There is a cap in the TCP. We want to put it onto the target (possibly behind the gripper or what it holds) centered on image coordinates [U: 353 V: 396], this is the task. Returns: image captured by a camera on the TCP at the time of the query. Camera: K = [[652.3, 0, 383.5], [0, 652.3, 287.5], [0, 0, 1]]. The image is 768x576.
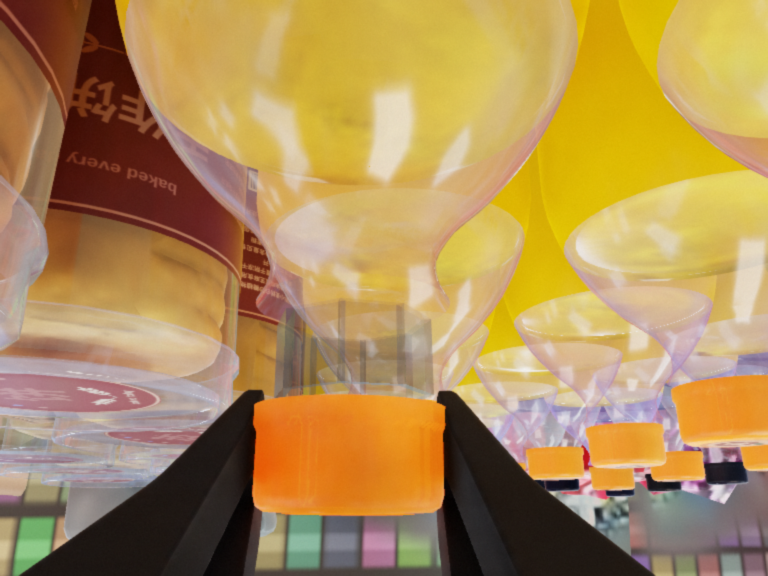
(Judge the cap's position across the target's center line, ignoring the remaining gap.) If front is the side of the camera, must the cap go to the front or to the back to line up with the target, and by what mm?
To the front, 2.2 mm.
